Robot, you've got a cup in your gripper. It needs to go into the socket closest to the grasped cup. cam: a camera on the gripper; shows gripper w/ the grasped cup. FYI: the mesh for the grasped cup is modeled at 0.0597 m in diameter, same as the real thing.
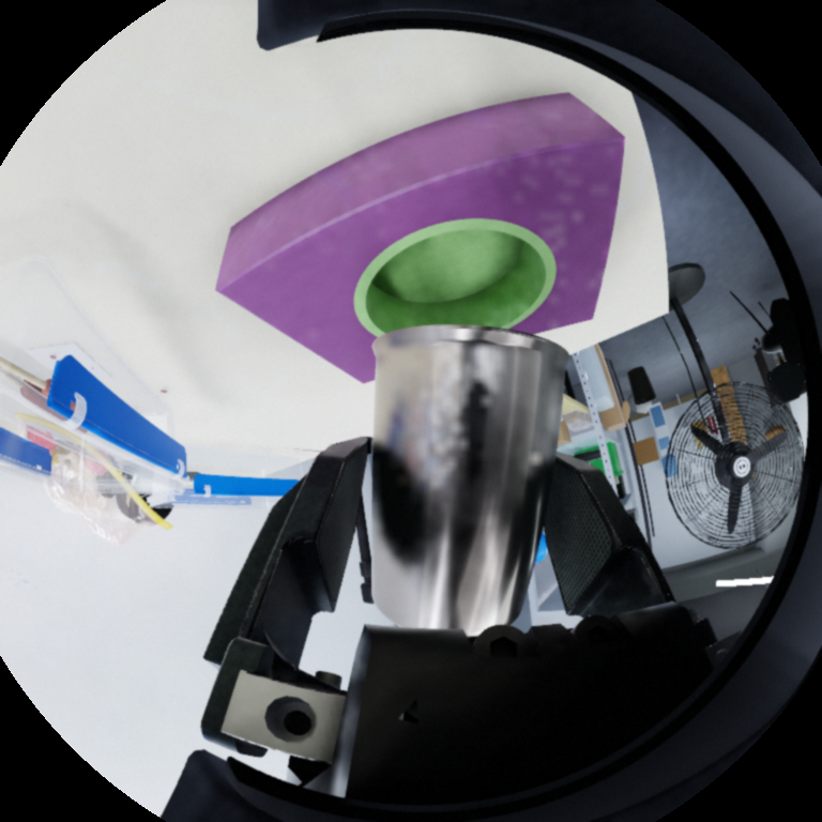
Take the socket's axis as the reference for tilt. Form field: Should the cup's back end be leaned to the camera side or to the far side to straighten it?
The back end should be leaned 11° to the camera side.
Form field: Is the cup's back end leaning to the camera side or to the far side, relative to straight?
The back end leans 11° to the far side.
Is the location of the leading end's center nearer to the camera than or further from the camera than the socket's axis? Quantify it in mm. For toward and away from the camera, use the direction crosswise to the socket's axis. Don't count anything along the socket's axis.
further, 0.9 mm
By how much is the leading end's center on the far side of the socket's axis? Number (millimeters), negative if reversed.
0.9
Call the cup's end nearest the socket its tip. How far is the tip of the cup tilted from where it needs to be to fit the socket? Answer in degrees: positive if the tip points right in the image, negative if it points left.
+17°
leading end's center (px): x=471, y=355
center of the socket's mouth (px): x=458, y=297
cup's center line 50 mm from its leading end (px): x=457, y=520
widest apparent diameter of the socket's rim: 183 px
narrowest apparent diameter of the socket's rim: 108 px
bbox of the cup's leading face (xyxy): [372, 324, 570, 373]
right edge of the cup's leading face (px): x=568, y=362
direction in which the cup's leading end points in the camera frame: [0.08, -1.00, 0.05]
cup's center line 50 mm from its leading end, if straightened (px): x=506, y=523
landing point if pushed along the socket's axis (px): x=456, y=300
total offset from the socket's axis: 1.2 mm
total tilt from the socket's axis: 20 deg
